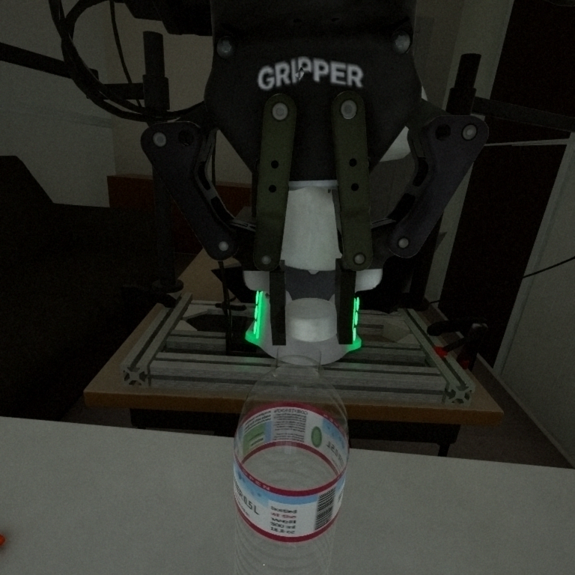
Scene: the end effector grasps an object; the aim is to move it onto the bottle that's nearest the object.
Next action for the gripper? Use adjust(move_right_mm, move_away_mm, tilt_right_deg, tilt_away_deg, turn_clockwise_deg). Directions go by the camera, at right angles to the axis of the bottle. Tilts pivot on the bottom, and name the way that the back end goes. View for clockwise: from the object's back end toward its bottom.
adjust(-4.3, -7.8, 5, 2, 0)
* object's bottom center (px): (310, 328)
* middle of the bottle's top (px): (299, 351)
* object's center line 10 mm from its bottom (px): (310, 310)
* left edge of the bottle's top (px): (277, 349)
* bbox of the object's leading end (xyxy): [282, 315, 338, 342]
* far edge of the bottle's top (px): (300, 341)
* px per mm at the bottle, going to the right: 2.0
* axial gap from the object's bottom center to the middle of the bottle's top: 10.0 mm
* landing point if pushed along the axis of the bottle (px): (308, 345)
